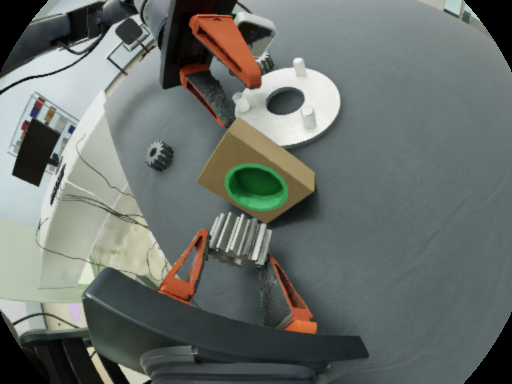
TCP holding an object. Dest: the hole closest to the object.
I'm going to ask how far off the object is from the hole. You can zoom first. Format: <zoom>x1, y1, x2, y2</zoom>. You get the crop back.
<zoom>200, 140, 350, 290</zoom>
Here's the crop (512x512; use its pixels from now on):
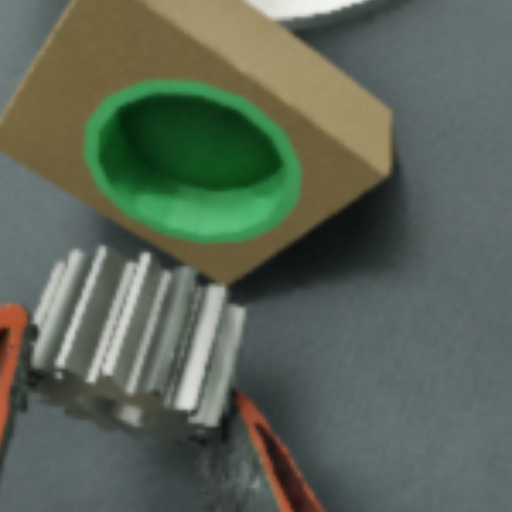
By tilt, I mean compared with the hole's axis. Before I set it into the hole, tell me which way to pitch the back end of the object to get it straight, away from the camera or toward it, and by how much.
Toward the camera by 8°
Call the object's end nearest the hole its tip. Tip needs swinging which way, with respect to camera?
Away from the camera.
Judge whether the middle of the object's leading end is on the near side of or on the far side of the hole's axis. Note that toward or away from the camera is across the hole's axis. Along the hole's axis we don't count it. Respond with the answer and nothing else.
Far side
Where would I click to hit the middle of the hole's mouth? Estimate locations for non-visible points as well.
(189, 170)
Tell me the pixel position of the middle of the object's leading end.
(150, 300)
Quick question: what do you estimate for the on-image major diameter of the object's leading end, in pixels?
200 px
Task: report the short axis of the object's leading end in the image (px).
82 px
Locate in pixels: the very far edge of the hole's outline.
(170, 227)
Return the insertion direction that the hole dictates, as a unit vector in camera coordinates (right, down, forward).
[0.22, -0.70, 0.68]
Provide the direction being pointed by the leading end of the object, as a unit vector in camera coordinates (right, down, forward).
[0.25, -0.78, 0.58]
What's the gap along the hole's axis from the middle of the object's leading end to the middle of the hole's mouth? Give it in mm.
29 mm
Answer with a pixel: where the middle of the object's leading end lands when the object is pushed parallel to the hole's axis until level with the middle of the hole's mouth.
(183, 201)
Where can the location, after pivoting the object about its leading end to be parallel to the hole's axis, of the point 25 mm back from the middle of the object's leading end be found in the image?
(117, 405)
